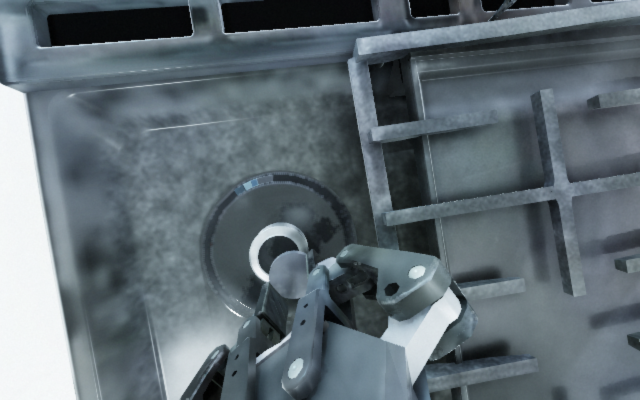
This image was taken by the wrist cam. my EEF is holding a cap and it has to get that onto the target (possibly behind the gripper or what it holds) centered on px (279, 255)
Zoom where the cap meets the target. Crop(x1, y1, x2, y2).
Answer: crop(240, 200, 370, 330)
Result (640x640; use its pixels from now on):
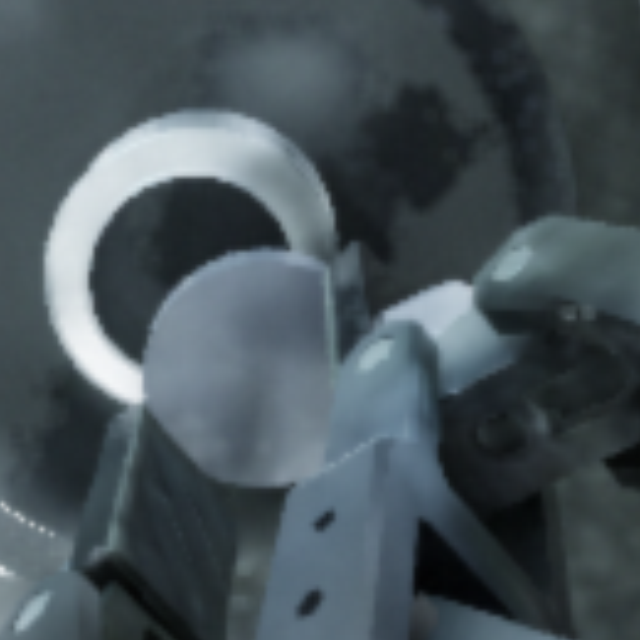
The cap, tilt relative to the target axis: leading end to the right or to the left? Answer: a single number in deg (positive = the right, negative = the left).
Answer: 0
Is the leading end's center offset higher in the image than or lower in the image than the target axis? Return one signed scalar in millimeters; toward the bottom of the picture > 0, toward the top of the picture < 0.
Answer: 11.6
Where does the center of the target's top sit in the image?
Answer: (192, 275)
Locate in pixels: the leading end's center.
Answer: (265, 359)
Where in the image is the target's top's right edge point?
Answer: (301, 272)
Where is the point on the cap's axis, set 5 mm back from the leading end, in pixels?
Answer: (264, 375)
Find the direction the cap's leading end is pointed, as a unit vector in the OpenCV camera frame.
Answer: [-0.10, -0.15, 0.98]
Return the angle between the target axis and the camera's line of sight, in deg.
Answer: 12
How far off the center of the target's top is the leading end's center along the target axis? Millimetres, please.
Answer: Can't tell exactly from nearly end-on: probably 0 to 8 mm. A look from the side would help.
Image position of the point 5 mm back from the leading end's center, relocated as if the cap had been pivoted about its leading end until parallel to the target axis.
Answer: (264, 369)
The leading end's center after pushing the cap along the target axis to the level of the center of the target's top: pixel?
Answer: (265, 350)
